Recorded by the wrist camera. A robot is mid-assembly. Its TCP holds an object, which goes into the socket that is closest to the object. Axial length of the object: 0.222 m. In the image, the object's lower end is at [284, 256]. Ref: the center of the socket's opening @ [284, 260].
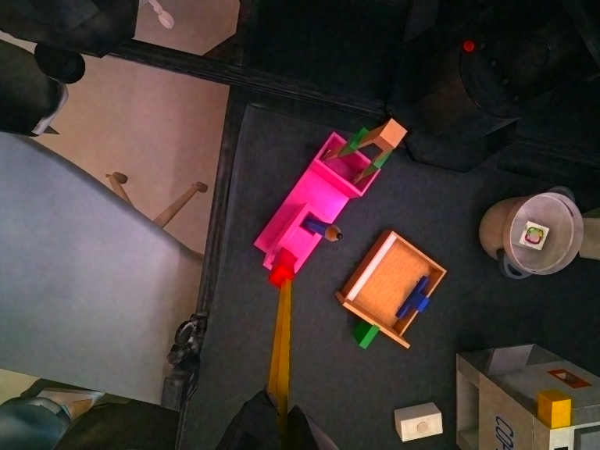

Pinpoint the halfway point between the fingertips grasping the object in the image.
[275, 406]
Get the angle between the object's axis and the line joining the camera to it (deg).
17°
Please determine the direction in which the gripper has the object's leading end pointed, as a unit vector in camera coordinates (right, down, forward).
[-0.03, -0.15, 0.99]
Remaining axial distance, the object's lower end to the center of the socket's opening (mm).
Hard to tell when looking along the axis: roughly 0 to 13 mm. A side view would help.
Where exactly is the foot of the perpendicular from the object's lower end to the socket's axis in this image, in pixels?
[284, 261]
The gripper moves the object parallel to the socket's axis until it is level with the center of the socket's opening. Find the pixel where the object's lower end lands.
[284, 255]
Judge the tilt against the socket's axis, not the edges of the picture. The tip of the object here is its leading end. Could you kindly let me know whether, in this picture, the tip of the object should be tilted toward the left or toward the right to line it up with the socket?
The tip should be tilted toward the left.
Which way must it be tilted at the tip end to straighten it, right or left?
left
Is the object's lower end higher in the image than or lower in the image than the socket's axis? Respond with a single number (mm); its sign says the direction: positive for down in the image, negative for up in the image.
-6.3
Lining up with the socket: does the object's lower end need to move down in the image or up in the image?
Down
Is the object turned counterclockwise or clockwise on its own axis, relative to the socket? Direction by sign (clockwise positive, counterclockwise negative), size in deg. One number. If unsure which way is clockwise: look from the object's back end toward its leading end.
1
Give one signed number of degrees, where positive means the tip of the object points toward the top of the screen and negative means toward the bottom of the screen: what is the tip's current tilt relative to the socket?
4
